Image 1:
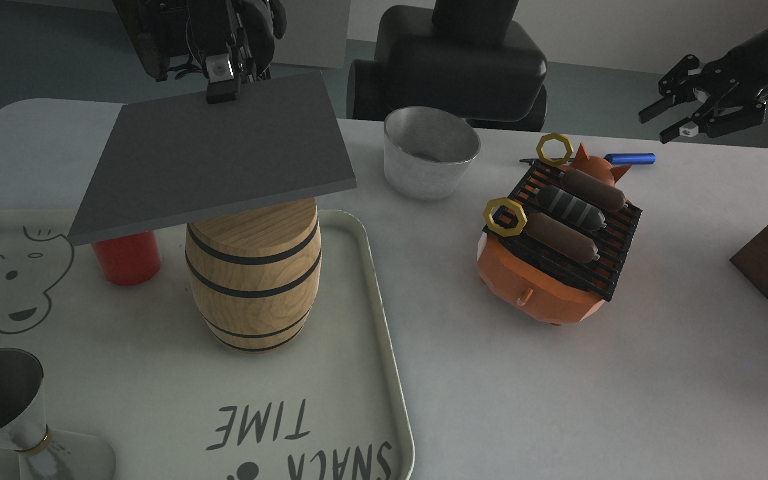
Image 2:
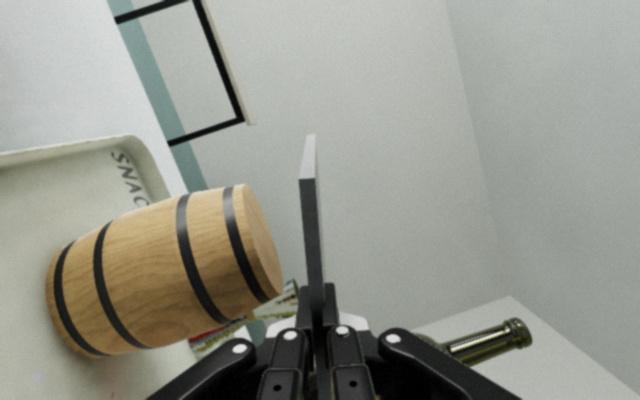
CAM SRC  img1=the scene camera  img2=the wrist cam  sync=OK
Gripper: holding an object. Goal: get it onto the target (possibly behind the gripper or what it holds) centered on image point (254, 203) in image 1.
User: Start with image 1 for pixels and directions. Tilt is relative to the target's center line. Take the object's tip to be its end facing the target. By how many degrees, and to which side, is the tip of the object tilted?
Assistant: 14° to the right
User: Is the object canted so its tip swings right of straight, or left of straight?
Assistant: Right
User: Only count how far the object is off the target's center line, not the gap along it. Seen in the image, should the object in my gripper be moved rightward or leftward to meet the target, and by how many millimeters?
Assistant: Rightward, 15 mm
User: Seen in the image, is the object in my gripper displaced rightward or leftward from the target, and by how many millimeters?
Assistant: Leftward, 15 mm
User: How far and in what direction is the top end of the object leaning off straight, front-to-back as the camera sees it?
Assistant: 6° away from the camera
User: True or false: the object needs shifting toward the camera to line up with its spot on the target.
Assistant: True
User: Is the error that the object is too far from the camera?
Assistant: Yes
